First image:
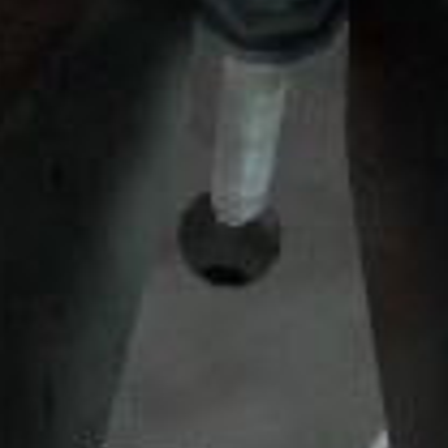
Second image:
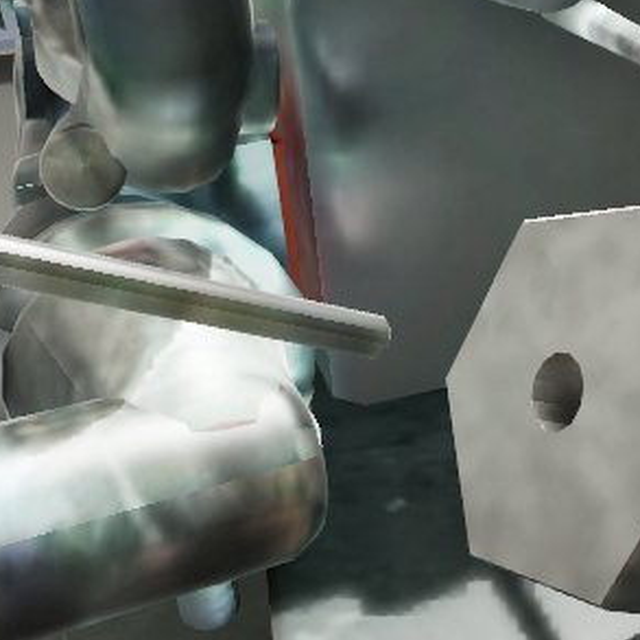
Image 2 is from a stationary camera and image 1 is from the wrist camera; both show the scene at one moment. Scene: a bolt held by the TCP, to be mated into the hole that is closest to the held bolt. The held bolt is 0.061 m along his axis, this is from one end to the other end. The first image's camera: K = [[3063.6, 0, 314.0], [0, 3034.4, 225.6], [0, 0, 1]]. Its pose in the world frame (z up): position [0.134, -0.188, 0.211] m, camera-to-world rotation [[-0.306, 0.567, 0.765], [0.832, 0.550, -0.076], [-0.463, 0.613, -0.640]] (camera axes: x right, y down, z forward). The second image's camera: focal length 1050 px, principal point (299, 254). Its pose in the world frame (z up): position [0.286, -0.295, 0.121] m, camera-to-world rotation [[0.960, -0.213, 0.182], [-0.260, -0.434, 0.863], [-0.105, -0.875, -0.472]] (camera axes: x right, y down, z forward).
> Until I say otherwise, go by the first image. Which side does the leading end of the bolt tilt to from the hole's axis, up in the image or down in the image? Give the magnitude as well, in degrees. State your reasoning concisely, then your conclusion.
Leading end at (239, 196)
30 mm back along its center line: (253, 90)
If it were straight, that would be at (253, 93)
The difference has a component of 3.2 px up in the image
At about 14.51 px/mm, that's 3.2 / 14.51 = 0.2 mm
Its tail end leans asin(0.2 / 30) = 0° that way
So: 0°
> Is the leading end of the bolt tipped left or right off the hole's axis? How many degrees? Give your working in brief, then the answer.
Leading end at (239, 196)
30 mm back along its center line: (253, 90)
If it were straight, that would be at (253, 93)
The difference has a component of 0.7 px left
At about 15.16 px/mm, that's 0.7 / 15.16 = 0.0 mm
Its tail end leans asin(0.0 / 30) = 0° that way
So: 0°
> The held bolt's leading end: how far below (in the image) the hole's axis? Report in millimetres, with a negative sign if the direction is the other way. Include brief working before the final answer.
Leading end at (239, 196), hole at (229, 236)
Gap along the axis ≈ 21.5 mm
Pushed straight in, it lands at (230, 256)
Its miss has a component of 19.8 px down in the image
Scale that way ≈ 11.75 px/mm
Offset = 19.8 / 11.75 = 1.7 mm
So: 1.7
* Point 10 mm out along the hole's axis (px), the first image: (233, 209)
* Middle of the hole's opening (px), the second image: (556, 392)
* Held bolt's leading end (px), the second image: (382, 338)
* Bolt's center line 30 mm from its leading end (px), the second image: (84, 277)
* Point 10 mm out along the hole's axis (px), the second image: (478, 375)
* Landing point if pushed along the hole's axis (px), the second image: (557, 376)
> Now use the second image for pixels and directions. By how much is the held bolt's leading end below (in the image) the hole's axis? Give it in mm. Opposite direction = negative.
-1.7
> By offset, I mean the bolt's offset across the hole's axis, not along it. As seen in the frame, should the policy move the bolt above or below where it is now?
Below
